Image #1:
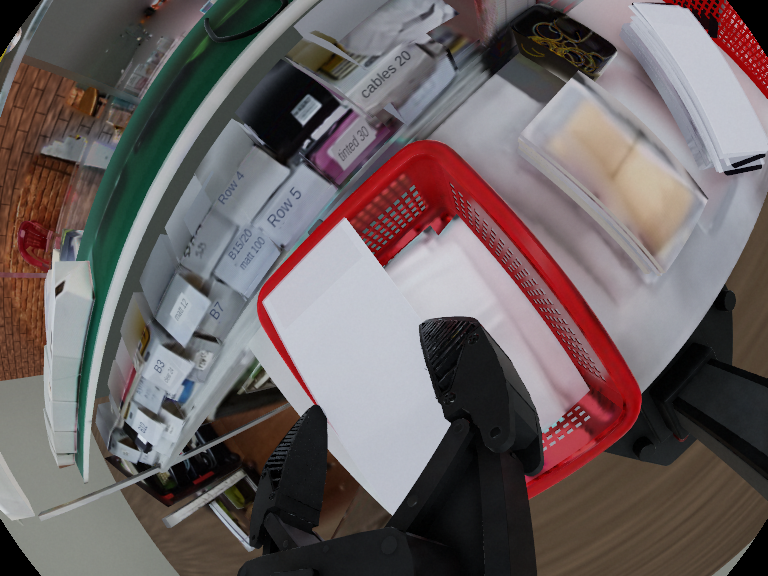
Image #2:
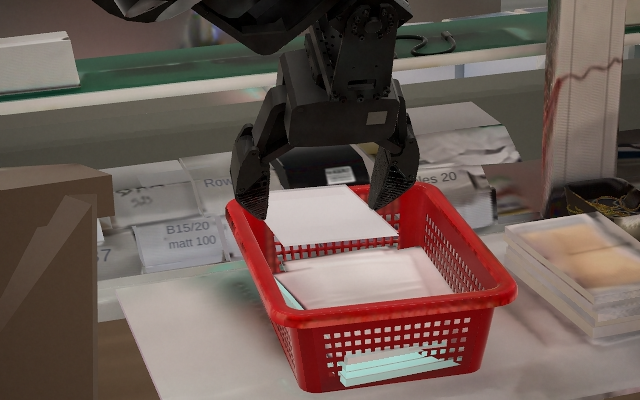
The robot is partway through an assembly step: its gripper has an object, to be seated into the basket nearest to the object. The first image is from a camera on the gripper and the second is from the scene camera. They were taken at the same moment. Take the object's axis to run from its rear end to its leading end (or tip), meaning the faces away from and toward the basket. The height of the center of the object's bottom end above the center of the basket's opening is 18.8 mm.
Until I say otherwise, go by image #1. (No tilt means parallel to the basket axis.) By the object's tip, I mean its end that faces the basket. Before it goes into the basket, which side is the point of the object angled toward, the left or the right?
It's angled toward the right.
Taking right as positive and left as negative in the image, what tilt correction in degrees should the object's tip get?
-5°
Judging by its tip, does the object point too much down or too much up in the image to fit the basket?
down
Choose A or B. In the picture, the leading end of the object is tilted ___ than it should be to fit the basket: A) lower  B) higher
A
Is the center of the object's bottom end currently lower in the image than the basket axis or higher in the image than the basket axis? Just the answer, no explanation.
lower
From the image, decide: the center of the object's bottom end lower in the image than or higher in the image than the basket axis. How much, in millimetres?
lower, 3.4 mm
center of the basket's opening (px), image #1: (439, 363)
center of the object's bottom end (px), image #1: (368, 371)
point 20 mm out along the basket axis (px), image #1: (434, 371)
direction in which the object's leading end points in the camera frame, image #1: [0.40, 0.11, 0.91]
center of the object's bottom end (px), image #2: (316, 214)
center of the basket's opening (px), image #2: (363, 242)
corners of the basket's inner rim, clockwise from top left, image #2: (238, 203), (422, 184), (507, 286), (290, 312)
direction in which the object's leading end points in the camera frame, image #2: [0.04, 0.97, 0.23]
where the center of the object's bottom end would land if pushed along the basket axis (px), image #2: (317, 235)
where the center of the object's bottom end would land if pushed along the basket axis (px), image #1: (379, 364)
